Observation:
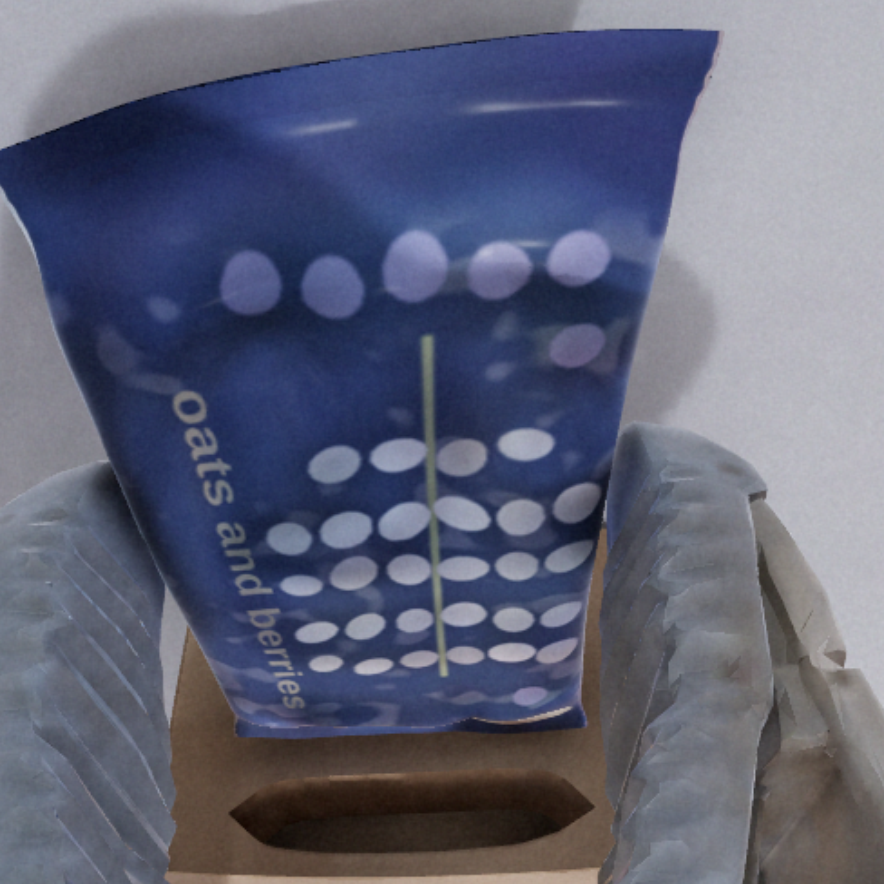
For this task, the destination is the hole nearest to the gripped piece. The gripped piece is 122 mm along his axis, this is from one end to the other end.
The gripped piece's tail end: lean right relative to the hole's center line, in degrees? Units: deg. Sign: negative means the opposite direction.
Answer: -1

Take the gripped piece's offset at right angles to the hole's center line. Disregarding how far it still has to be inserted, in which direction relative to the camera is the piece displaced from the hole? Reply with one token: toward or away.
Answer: away

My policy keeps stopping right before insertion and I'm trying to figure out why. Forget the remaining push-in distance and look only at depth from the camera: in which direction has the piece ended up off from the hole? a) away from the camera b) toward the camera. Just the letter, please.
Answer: a

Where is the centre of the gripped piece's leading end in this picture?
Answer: (408, 735)

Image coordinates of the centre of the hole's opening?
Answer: (409, 811)

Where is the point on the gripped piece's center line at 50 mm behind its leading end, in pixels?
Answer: (385, 576)

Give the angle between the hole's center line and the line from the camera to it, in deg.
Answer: 21°

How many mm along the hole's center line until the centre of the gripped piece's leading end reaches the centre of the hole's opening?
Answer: 2.1 mm

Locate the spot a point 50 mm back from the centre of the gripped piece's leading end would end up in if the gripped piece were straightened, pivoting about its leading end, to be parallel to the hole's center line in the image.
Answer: (389, 573)

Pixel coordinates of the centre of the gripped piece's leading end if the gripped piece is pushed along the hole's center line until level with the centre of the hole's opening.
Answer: (409, 740)
